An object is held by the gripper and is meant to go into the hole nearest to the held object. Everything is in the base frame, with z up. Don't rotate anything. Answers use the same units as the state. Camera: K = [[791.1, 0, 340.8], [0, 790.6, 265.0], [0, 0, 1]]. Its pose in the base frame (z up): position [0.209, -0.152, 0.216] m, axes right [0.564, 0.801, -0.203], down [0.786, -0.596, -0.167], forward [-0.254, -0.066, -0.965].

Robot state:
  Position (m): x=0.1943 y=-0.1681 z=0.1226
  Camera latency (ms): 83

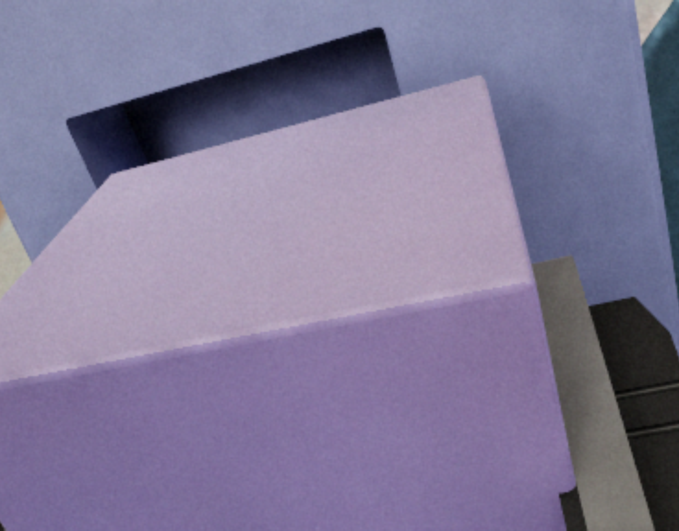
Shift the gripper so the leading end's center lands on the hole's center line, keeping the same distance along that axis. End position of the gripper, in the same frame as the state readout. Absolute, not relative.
x=0.1848 y=-0.1779 z=0.1254
